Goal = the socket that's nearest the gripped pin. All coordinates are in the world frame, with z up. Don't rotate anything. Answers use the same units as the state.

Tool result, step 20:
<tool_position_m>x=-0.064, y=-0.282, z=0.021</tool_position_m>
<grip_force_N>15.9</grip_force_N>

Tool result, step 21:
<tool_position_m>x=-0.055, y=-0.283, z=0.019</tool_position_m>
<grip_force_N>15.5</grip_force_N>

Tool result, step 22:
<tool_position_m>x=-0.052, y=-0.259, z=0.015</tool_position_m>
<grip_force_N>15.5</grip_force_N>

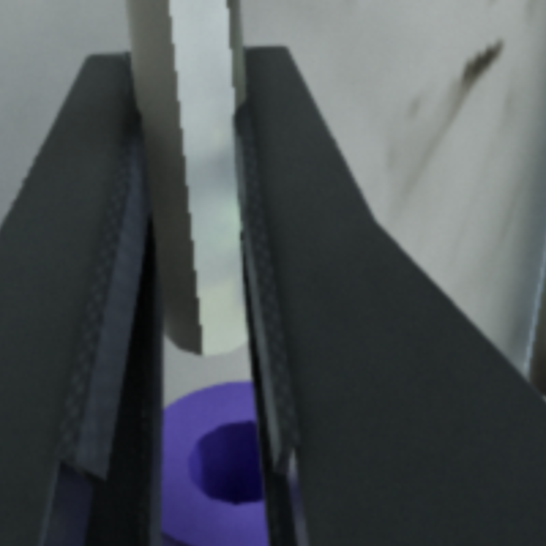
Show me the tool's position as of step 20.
x=-0.064, y=-0.282, z=0.021
